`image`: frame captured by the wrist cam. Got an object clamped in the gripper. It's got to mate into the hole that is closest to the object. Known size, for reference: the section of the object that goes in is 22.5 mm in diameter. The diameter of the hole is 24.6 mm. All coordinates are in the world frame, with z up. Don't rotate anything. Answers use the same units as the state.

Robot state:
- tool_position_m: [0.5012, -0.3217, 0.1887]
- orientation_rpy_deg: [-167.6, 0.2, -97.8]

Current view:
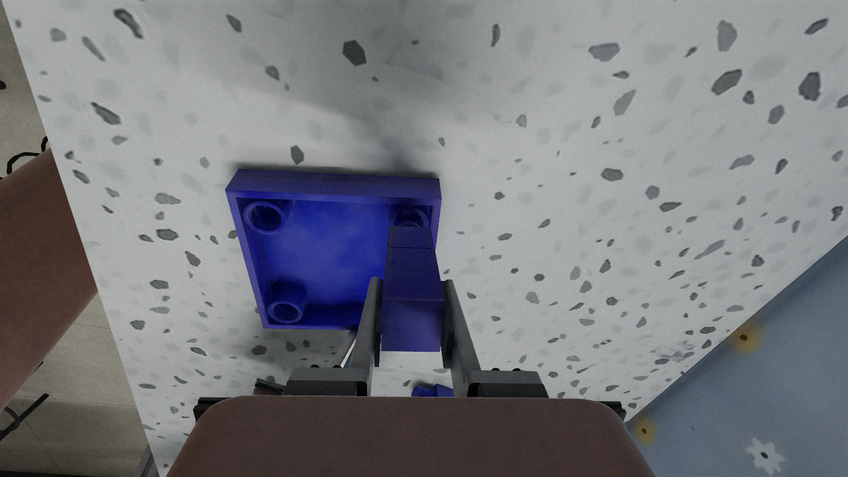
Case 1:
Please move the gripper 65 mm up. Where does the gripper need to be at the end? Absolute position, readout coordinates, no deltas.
[0.5012, -0.3217, 0.2537]
